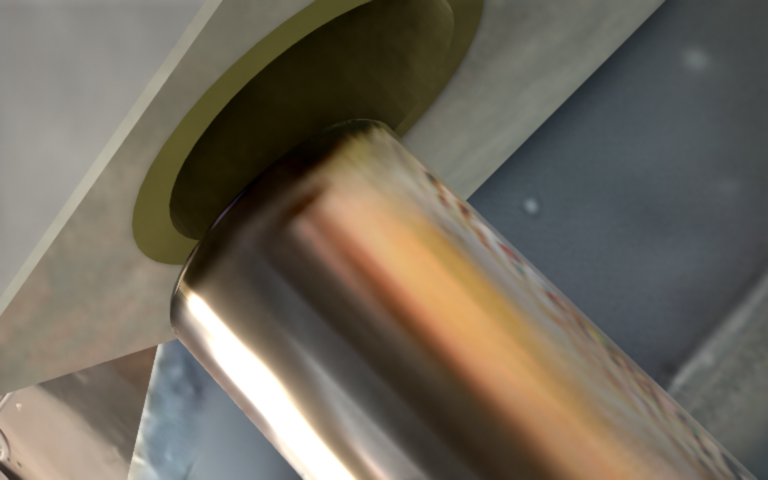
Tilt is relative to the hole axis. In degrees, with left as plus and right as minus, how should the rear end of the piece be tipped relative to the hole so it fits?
+7°

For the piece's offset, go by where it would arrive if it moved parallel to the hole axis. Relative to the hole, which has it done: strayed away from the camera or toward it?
away

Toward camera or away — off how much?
7.2 mm away from the camera.

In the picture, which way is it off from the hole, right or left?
left

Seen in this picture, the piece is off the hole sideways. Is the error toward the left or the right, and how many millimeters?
Toward the left, 8.3 mm

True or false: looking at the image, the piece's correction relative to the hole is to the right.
True
